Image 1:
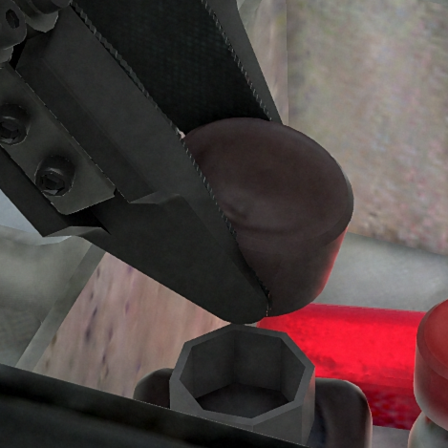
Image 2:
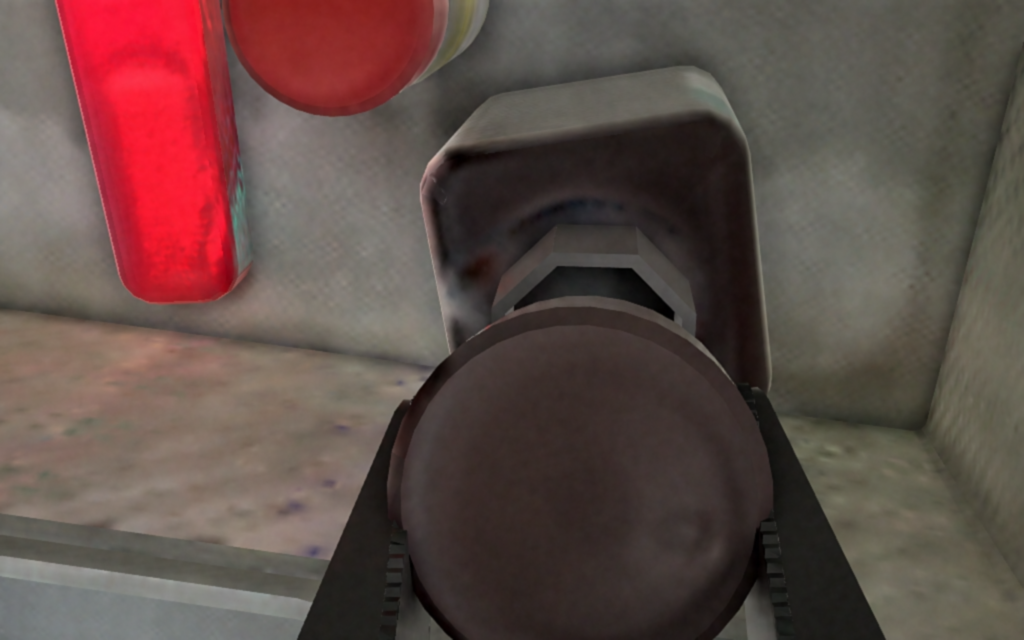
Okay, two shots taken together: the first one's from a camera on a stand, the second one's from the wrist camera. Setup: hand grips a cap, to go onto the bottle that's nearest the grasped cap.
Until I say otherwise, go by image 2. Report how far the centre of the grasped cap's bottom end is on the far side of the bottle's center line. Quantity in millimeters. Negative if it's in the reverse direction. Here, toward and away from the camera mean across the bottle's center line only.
+0.4

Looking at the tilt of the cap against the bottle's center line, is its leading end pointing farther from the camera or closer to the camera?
Farther

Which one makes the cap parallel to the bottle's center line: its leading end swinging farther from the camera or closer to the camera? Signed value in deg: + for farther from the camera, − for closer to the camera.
-15
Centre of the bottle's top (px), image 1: x=242, y=373
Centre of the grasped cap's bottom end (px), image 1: x=239, y=250
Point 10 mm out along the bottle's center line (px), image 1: x=242, y=326
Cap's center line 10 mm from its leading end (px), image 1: x=256, y=204
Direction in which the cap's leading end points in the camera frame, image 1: [-0.23, 0.70, 0.68]
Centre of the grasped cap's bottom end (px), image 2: x=584, y=460
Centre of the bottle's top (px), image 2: x=591, y=350
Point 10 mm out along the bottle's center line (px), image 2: x=590, y=387
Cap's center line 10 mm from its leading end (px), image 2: x=582, y=487
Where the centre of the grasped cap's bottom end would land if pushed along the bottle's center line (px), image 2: x=589, y=354
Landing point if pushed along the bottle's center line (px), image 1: x=240, y=371

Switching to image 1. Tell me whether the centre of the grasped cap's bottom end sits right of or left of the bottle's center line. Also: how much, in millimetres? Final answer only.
0.3 mm left
